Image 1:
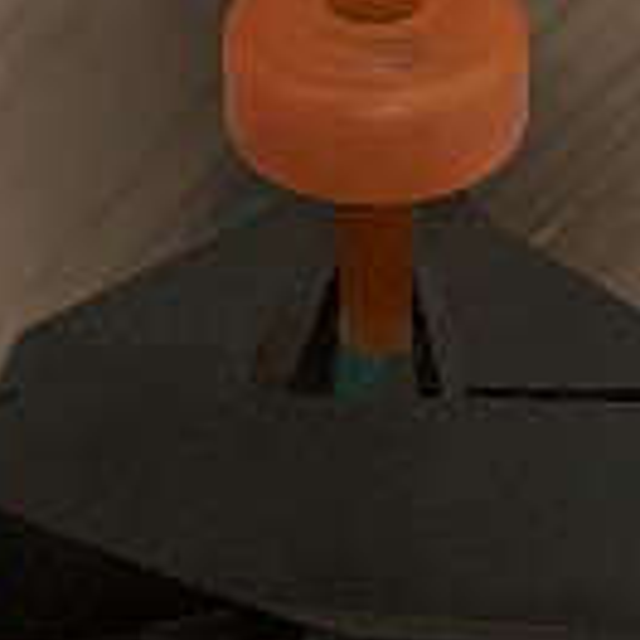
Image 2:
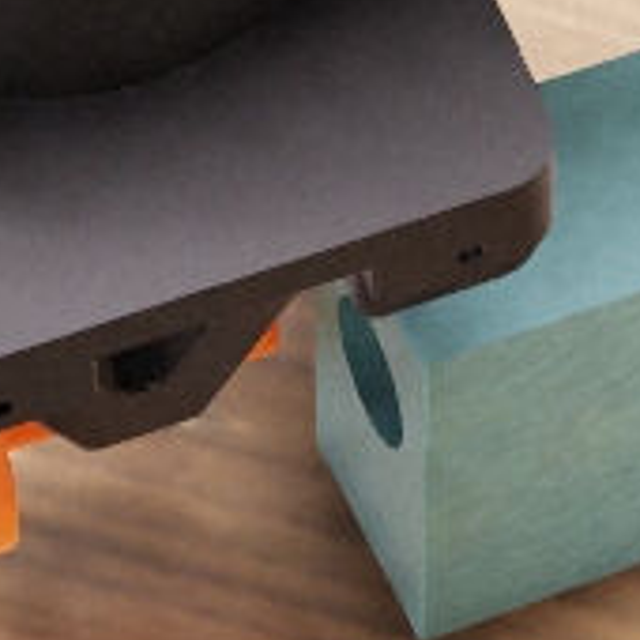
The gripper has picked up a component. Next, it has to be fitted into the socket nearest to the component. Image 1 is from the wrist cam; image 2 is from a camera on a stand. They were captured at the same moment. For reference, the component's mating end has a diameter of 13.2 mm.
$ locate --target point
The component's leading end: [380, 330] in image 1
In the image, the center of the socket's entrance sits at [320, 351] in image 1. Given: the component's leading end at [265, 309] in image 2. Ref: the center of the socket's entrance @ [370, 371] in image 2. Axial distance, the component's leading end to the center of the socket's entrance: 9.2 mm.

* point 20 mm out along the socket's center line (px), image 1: [311, 237]
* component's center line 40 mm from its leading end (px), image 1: [376, 73]
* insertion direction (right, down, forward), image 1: [0.02, 0.79, 0.61]
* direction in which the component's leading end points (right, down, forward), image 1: [0.00, 0.78, 0.63]
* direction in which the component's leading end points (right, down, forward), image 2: [0.90, -0.28, 0.32]
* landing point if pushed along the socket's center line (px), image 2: [341, 284]
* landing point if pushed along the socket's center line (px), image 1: [382, 381]

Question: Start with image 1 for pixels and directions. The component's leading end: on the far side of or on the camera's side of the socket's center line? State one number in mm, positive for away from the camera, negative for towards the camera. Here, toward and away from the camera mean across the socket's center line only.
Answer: -6.4

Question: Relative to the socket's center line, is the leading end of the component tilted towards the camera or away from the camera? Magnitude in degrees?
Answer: away, 2 degrees

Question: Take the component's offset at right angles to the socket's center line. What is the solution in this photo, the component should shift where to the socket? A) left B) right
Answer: A

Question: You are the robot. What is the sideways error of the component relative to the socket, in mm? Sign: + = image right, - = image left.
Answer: +8.1 mm

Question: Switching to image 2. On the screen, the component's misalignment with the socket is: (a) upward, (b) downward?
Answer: (a) upward

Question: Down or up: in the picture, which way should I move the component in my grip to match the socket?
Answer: down
